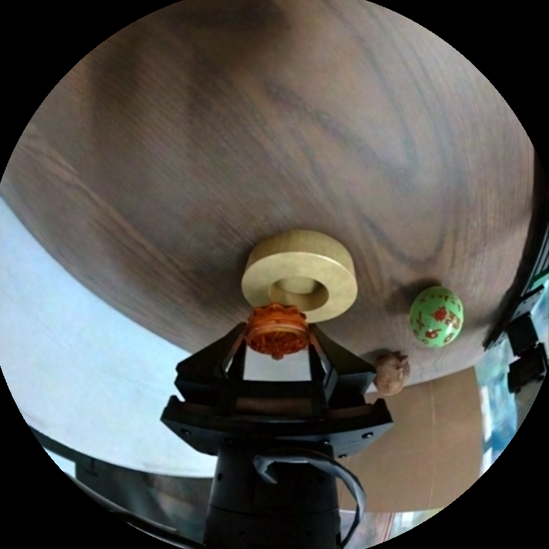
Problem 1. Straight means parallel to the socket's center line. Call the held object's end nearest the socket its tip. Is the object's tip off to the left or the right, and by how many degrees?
The left, 8°
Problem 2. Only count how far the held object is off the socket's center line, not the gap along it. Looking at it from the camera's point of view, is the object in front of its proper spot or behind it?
behind
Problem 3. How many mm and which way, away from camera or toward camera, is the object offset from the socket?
7.5 mm away from the camera.
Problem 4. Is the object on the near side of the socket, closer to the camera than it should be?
No
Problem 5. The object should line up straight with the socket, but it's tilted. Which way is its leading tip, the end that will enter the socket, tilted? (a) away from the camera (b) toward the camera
a
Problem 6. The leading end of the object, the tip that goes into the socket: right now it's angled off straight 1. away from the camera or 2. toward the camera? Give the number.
1
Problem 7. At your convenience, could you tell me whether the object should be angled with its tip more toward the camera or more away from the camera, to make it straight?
Toward
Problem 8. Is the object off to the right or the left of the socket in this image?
The left
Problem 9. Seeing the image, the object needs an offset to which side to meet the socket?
The right
